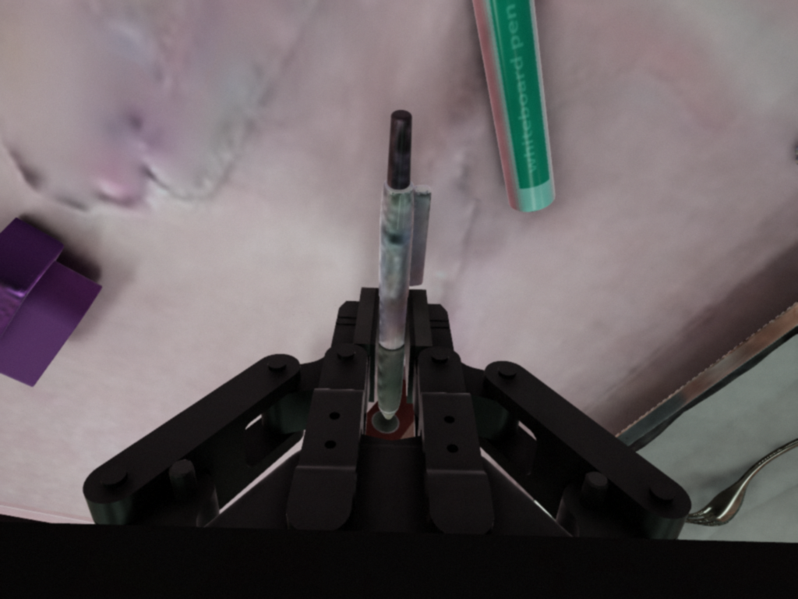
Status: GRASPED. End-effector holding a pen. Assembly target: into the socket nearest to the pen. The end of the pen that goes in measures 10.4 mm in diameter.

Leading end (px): (388, 416)
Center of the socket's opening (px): (385, 421)
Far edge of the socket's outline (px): (388, 412)
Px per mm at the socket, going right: 2.3
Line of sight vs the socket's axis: 39°
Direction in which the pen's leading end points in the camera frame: [-0.04, 0.69, 0.72]
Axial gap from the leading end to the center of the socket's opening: 4.3 mm
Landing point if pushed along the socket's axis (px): (386, 422)
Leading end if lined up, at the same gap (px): (387, 415)
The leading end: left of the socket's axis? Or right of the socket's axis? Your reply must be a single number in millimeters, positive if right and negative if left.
0.6
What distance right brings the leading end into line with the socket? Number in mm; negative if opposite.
-0.6
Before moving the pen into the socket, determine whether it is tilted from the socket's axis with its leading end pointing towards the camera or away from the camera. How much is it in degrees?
9° away
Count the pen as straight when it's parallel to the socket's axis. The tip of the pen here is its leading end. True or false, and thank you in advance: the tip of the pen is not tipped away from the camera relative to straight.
False
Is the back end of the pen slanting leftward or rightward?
It slants leftward.
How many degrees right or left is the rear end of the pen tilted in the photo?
8° left.
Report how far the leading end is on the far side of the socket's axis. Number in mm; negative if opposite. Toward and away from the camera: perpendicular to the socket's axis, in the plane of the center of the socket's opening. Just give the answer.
-0.5
